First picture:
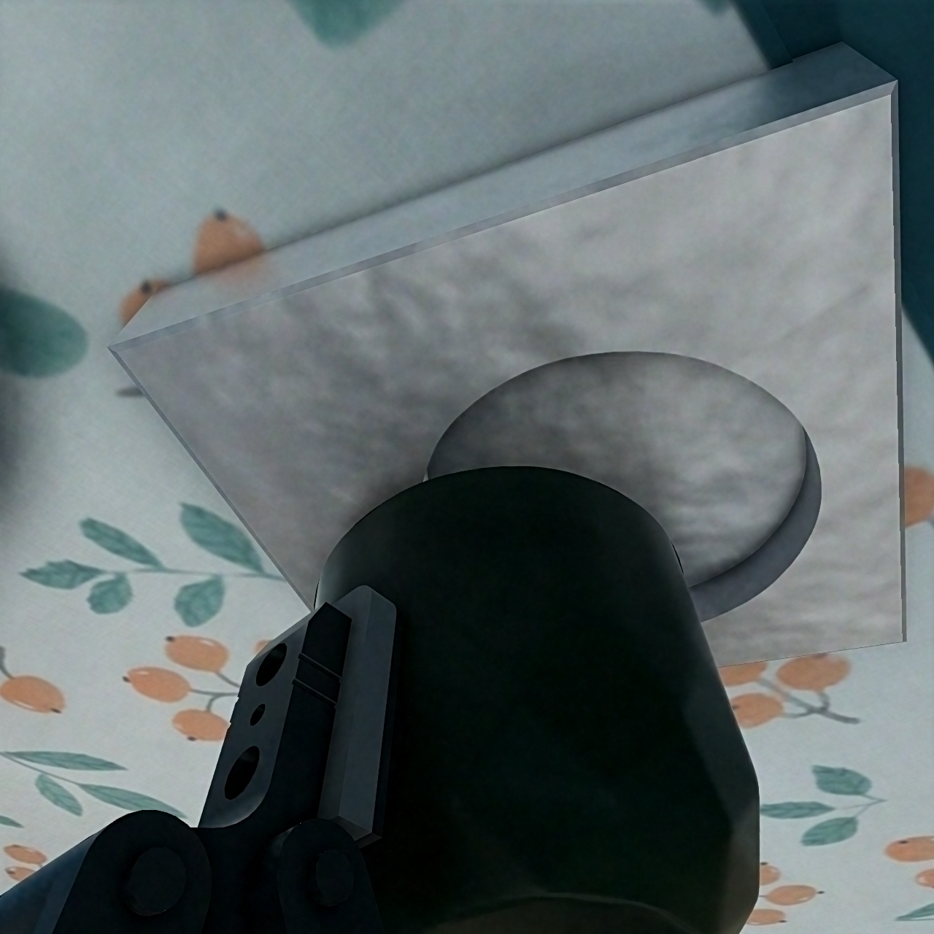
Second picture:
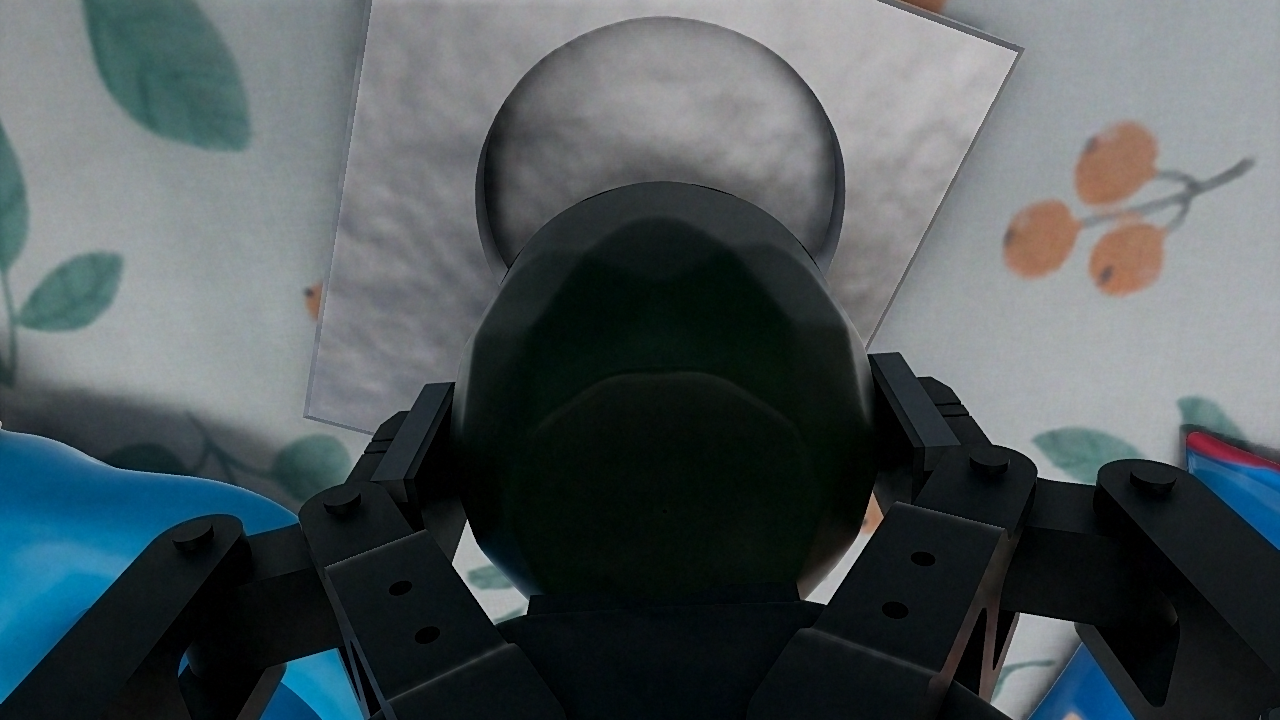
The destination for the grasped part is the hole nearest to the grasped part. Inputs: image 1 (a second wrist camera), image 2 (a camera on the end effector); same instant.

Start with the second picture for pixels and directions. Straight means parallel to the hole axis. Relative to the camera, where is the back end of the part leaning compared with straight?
Toward the camera
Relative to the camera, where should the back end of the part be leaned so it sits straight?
Away from the camera
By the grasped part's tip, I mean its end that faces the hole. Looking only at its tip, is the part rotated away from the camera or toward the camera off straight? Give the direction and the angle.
Away from the camera, 11°
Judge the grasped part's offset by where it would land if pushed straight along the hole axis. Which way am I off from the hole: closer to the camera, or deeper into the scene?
Deeper into the scene.
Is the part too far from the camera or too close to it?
Too far from the camera, by 29.0 mm.
